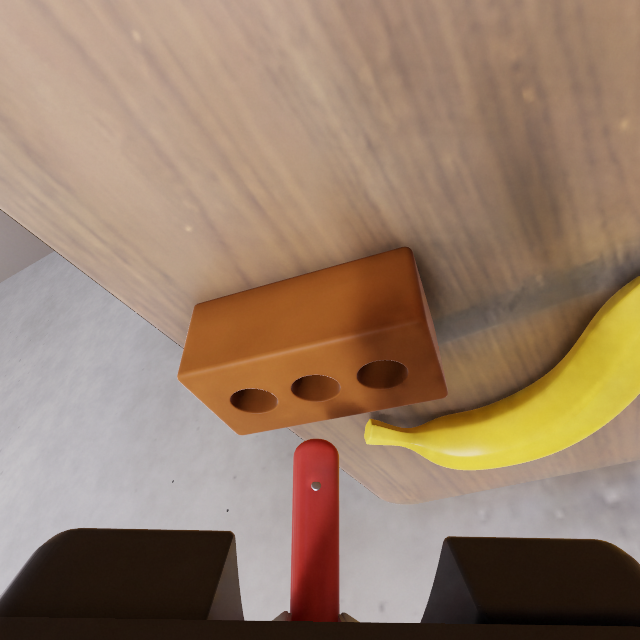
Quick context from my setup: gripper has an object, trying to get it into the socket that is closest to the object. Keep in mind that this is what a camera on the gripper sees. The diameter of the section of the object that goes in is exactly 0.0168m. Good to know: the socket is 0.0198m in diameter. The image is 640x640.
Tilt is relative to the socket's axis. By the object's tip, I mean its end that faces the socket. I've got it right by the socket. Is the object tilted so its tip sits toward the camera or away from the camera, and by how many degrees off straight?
Tip toward the camera, 3.4°

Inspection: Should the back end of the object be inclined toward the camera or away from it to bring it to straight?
The back end should be inclined 3.4° toward the camera.

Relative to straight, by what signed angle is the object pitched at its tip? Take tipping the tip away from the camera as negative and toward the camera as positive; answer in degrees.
+3.4°
